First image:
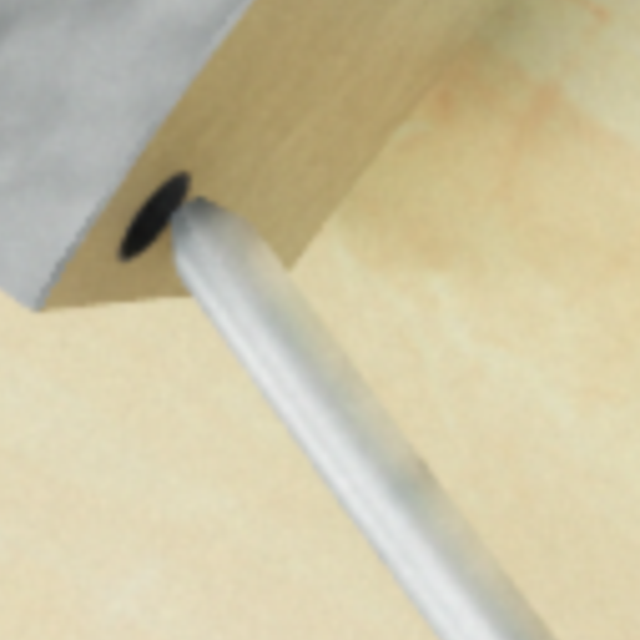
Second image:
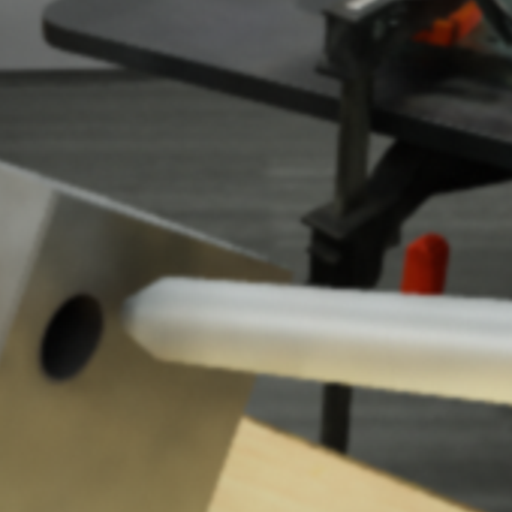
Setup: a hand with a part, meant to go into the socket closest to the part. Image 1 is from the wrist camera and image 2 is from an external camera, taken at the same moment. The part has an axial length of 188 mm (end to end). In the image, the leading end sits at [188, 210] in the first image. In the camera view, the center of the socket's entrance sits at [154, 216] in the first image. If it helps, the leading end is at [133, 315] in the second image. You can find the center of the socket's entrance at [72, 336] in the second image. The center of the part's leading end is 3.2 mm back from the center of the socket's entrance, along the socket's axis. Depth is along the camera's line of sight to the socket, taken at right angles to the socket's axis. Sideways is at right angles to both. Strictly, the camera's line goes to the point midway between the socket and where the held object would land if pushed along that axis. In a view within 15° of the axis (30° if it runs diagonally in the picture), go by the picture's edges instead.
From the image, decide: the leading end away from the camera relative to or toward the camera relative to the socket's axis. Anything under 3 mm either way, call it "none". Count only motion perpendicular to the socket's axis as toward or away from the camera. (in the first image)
Toward

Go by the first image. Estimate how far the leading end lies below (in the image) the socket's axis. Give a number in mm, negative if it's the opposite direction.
-1.8

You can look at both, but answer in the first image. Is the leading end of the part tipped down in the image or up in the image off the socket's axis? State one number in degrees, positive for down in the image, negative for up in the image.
-17

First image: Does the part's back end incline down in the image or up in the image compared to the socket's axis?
Down
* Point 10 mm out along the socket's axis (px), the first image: [252, 283]
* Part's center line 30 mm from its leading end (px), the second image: [444, 345]
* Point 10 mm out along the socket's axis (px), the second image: [172, 381]
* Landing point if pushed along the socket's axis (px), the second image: [102, 302]
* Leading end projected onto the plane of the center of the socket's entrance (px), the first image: [156, 189]
